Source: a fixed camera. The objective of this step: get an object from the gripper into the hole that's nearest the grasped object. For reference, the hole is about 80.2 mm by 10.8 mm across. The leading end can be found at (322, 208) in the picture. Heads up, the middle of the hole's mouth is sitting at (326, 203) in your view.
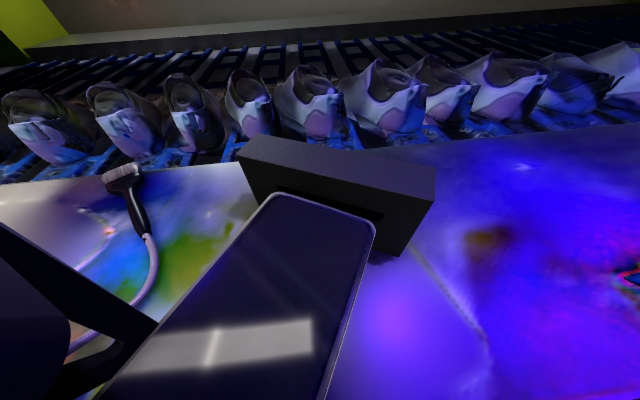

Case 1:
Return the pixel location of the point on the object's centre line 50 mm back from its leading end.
(286, 270)
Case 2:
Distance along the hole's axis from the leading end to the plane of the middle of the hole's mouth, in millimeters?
4 mm
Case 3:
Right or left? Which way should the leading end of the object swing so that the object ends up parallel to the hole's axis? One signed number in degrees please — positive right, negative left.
-4
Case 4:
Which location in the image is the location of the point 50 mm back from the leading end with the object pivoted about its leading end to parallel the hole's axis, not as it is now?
(291, 274)
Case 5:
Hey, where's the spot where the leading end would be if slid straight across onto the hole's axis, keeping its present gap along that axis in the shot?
(324, 207)
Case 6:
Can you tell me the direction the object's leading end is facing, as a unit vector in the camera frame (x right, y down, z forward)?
[0.41, -0.67, 0.62]
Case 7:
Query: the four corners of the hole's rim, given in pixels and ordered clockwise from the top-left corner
(276, 184), (384, 213), (381, 222), (279, 194)
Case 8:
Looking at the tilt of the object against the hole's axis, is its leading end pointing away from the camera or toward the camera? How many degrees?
away, 2°
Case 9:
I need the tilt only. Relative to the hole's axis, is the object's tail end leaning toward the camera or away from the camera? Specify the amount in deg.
toward, 2°
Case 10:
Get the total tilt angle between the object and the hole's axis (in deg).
5°
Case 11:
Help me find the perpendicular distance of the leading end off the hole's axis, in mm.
2 mm
